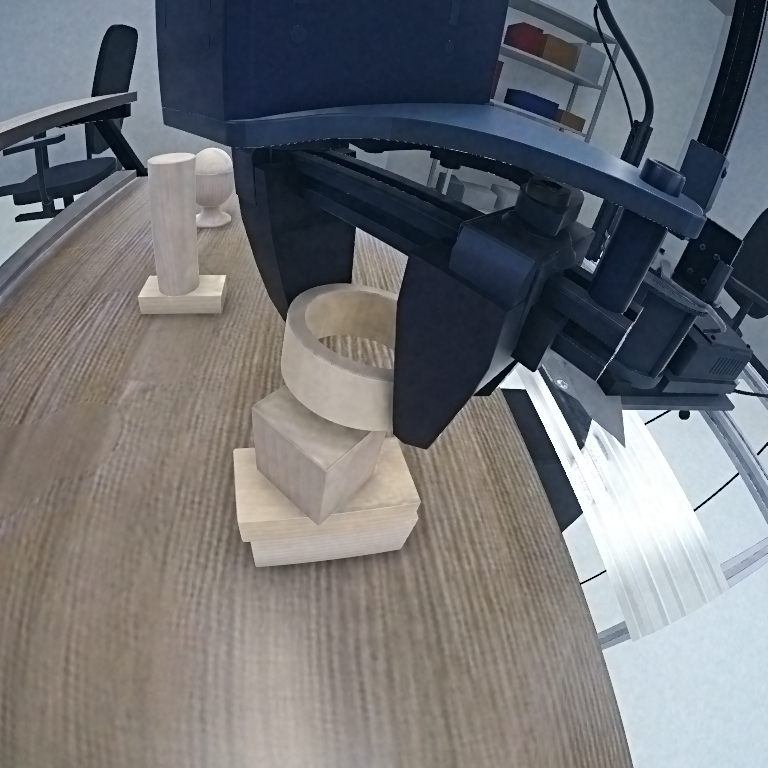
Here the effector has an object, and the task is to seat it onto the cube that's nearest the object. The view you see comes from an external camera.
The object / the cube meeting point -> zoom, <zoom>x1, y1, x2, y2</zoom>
<zoom>210, 250, 550, 590</zoom>
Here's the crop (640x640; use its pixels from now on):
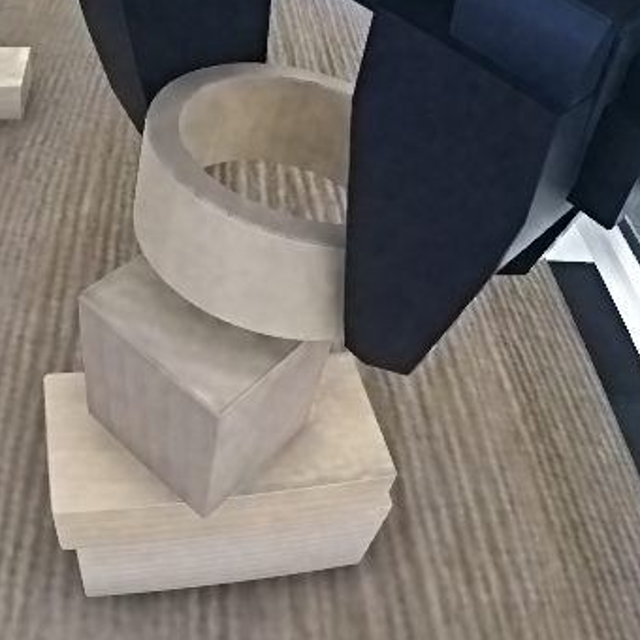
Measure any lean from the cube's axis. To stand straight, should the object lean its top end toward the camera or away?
toward
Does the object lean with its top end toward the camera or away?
away
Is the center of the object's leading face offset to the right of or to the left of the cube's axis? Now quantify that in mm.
Right, 8.0 mm
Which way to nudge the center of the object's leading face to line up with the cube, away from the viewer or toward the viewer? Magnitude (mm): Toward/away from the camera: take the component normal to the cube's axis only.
Toward, 3.8 mm
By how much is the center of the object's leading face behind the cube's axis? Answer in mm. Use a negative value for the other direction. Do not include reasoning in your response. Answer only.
+3.8
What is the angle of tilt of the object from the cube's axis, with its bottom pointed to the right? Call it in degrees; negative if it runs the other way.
-4
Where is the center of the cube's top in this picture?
(213, 299)
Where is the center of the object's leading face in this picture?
(280, 229)
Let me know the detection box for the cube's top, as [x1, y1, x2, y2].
[72, 207, 350, 418]
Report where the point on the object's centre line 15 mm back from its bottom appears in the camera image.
(306, 139)
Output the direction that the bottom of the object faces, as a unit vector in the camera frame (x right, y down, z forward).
[-0.26, 0.75, 0.61]
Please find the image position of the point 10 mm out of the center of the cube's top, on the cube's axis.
(219, 250)
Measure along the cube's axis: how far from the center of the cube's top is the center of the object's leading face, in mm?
12.2 mm
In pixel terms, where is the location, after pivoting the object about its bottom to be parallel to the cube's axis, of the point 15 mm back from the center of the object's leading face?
(298, 142)
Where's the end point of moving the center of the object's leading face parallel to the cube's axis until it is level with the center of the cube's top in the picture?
(269, 289)
